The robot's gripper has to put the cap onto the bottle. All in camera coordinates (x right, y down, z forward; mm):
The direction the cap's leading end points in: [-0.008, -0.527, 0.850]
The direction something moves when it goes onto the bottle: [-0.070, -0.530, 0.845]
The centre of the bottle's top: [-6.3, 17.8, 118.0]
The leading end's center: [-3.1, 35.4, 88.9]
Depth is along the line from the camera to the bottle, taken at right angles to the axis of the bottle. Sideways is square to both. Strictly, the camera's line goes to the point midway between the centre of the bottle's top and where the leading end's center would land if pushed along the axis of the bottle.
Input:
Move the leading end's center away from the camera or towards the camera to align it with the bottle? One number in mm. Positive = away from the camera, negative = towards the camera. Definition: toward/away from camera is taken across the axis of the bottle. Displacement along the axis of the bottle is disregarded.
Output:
0.5
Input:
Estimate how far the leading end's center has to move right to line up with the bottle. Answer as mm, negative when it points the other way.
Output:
-0.8
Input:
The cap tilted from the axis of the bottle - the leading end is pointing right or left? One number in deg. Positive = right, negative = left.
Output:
4
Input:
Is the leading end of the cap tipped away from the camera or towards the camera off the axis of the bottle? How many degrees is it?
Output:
0 deg
